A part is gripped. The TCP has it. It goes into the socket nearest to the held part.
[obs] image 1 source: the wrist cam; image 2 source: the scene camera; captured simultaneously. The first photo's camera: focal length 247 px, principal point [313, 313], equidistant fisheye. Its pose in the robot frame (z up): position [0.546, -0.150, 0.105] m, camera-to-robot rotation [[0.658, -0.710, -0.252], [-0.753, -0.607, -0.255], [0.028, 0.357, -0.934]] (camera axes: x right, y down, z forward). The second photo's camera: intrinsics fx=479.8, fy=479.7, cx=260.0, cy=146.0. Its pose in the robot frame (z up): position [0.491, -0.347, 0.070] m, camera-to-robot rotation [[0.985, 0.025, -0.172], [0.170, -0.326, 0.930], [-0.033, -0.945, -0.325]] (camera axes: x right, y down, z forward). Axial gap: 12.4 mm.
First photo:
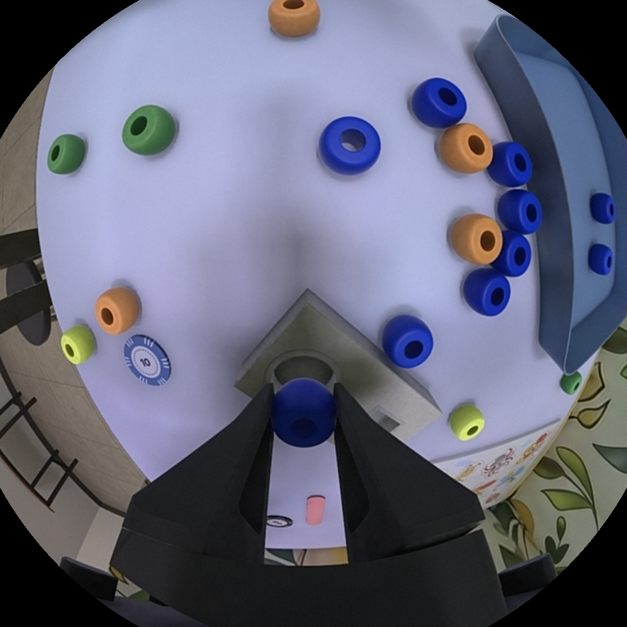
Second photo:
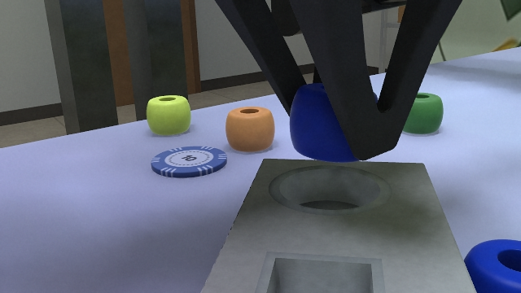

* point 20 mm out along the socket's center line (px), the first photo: [303, 410]
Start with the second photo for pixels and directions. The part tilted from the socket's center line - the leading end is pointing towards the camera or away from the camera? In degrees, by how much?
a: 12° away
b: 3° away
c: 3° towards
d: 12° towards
c
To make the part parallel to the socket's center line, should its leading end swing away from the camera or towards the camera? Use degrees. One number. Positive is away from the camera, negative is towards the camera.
3
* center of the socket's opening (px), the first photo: [303, 383]
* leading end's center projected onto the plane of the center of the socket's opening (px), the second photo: [330, 187]
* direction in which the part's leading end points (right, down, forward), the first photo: [-0.04, -0.26, 0.97]
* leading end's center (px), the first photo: [303, 399]
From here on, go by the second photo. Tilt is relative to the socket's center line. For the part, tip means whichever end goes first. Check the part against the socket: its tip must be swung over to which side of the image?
Right
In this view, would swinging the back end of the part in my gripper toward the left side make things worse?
No
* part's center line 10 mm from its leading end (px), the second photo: [333, 122]
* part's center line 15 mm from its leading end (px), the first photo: [303, 419]
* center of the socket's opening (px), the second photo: [329, 187]
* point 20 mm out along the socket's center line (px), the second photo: [330, 130]
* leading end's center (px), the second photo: [330, 152]
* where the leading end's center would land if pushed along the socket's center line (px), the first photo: [303, 383]
